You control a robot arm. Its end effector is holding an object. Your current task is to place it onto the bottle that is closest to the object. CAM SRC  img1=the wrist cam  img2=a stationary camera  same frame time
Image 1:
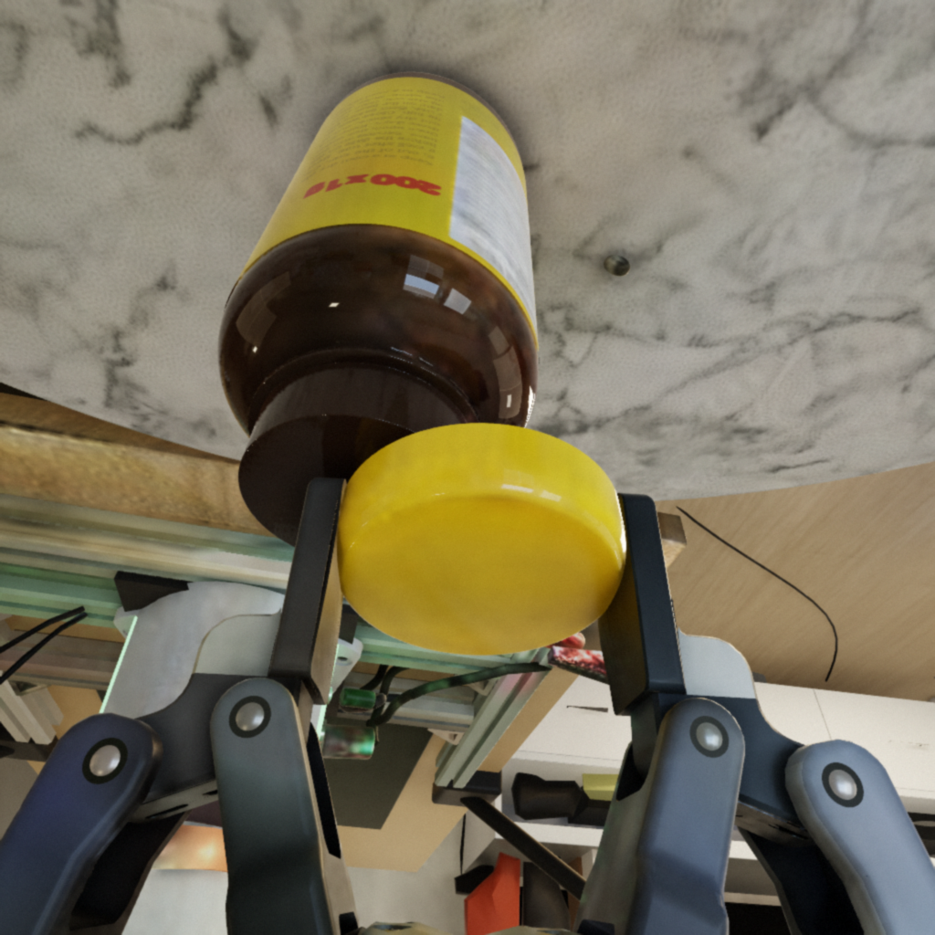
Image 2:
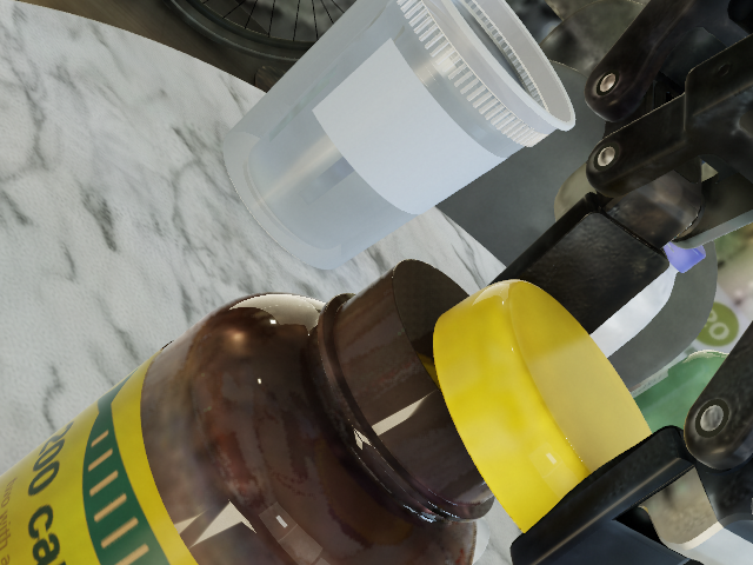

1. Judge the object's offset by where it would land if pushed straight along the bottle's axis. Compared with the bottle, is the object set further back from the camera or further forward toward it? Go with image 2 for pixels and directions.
Further forward
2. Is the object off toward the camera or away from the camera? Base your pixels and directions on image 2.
toward the camera
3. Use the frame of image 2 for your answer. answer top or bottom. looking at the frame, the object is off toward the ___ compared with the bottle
bottom
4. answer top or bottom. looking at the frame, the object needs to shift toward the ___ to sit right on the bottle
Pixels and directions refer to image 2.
top
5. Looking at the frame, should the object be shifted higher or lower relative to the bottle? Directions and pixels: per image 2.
Higher
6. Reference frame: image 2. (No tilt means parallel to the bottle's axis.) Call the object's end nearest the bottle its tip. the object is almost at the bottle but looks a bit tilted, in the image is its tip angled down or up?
its tip is angled up.
